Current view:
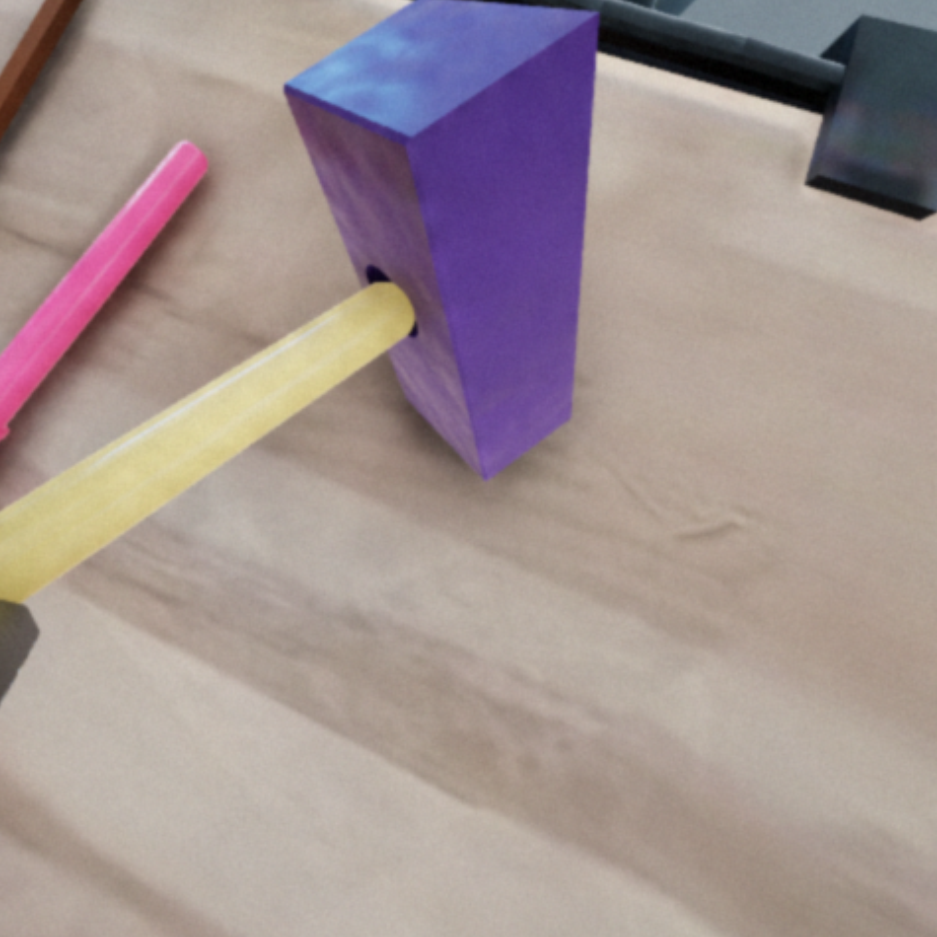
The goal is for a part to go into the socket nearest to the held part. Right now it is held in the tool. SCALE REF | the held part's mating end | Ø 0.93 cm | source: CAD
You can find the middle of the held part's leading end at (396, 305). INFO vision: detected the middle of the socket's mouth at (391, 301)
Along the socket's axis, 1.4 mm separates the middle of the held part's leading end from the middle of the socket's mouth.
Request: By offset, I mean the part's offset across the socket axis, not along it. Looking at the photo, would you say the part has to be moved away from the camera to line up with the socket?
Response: Yes
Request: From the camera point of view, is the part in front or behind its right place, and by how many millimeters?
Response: In front, 6.5 mm
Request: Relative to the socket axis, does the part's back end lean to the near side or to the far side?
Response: Near side
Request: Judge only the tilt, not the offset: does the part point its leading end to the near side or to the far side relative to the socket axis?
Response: Far side
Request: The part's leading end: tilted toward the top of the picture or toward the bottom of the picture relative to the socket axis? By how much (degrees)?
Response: Down, 2°
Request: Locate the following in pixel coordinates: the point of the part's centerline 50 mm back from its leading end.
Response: (74, 515)
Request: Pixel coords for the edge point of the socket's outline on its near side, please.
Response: (401, 294)
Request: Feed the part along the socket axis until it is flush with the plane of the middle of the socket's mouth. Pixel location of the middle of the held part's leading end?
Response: (404, 299)
